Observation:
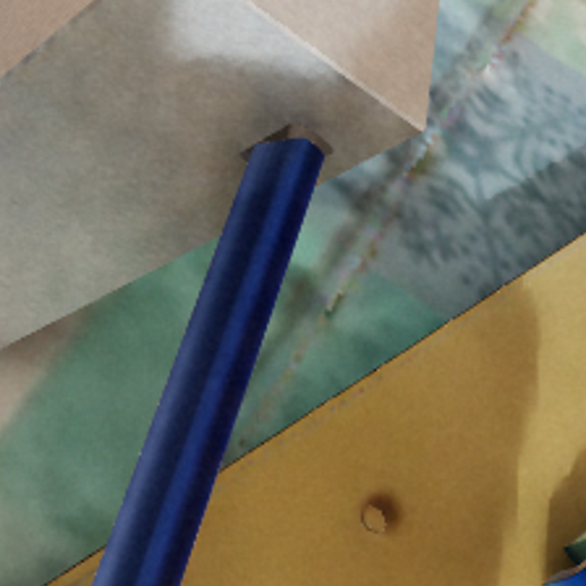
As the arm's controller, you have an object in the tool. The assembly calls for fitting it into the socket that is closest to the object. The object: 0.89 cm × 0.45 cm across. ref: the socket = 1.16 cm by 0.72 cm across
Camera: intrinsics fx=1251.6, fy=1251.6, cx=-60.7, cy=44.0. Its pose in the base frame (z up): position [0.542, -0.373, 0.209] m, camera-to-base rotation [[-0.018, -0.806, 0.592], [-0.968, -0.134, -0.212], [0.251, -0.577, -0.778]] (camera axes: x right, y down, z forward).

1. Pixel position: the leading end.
[290, 149]
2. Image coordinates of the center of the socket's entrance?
[286, 152]
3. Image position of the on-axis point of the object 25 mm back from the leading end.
[227, 326]
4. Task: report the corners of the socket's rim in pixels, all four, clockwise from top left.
[236, 154], [296, 119], [339, 149], [277, 183]
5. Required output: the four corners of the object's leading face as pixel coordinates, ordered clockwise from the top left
[252, 143], [306, 135], [329, 155], [274, 162]
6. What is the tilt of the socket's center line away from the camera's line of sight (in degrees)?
51
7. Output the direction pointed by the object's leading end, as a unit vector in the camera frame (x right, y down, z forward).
[0.42, -0.79, 0.44]
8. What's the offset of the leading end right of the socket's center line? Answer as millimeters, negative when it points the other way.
0
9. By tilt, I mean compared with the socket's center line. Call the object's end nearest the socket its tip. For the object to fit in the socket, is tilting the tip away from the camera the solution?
Yes
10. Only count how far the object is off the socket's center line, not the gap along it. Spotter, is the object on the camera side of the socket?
Yes
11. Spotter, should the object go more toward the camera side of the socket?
No
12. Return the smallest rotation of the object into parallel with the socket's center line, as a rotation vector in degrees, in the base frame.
[4, 12, 3]
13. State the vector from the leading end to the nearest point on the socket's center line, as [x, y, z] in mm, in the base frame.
[-0.4, -1.1, -4.3]
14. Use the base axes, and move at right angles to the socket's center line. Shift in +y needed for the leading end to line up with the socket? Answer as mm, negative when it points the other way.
-1
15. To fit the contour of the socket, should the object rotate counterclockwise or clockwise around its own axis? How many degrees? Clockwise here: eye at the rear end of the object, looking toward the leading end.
11° counterclockwise
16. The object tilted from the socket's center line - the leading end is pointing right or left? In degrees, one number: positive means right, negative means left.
7
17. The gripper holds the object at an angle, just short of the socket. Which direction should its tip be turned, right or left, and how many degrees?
Left, 7 degrees
